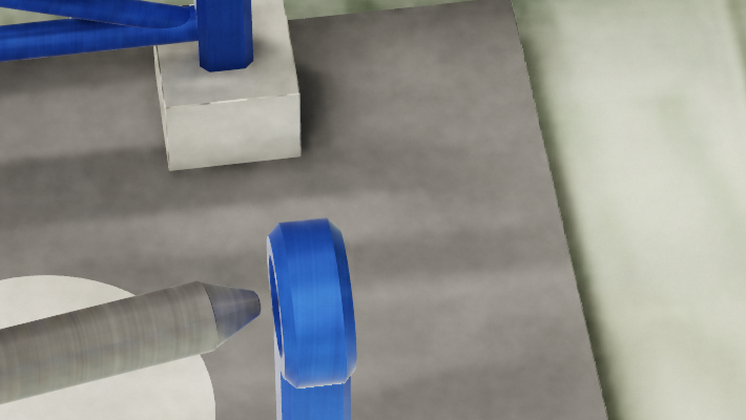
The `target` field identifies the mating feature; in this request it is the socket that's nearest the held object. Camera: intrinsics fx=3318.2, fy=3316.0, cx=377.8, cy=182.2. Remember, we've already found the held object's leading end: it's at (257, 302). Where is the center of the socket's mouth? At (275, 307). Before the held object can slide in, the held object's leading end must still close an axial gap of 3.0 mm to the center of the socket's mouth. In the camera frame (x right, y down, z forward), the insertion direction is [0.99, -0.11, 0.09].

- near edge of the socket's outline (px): (278, 306)
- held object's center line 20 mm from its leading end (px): (143, 331)
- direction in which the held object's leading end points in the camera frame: [0.92, -0.22, 0.31]
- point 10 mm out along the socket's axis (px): (216, 313)
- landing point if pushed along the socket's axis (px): (275, 300)
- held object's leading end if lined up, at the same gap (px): (257, 309)

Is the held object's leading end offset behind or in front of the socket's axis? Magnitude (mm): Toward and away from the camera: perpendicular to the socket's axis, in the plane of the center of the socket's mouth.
Hard to tell from this view: somewhere between 4 mm in front and 9 mm behind. A closer look or another angle would help.

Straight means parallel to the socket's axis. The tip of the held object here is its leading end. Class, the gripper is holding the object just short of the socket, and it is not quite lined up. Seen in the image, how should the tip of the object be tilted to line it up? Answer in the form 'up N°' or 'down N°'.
down 7°

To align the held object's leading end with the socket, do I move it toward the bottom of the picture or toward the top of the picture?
down

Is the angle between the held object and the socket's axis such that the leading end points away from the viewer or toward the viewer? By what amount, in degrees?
away, 12°

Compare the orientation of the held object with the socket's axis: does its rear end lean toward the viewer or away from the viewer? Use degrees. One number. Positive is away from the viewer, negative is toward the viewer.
-12
